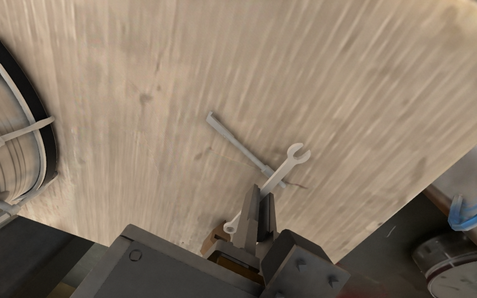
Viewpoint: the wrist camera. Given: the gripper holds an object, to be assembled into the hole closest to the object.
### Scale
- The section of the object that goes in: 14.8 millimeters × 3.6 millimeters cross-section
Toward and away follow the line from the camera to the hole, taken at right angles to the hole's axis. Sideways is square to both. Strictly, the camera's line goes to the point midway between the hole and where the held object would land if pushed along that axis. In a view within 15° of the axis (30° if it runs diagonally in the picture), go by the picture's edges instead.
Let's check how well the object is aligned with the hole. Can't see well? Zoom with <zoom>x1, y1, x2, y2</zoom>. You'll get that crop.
<zoom>170, 190, 270, 290</zoom>
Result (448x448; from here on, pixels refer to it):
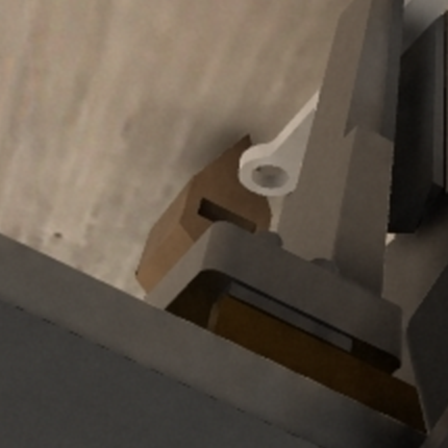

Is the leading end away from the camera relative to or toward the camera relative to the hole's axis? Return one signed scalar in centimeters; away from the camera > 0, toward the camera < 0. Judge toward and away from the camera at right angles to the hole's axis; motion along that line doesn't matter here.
-0.29

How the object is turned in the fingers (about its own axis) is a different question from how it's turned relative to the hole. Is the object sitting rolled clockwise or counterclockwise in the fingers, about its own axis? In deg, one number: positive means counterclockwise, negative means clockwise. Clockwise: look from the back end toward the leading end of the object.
6

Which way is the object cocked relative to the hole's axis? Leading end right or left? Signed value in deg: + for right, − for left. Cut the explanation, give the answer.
-1
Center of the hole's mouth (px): (227, 219)
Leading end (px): (256, 185)
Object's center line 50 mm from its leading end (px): (363, 66)
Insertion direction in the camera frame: [-0.48, 0.73, 0.48]
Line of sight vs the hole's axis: 38°
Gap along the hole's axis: 1.96 cm
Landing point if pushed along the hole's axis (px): (220, 226)
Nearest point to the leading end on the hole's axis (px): (262, 179)
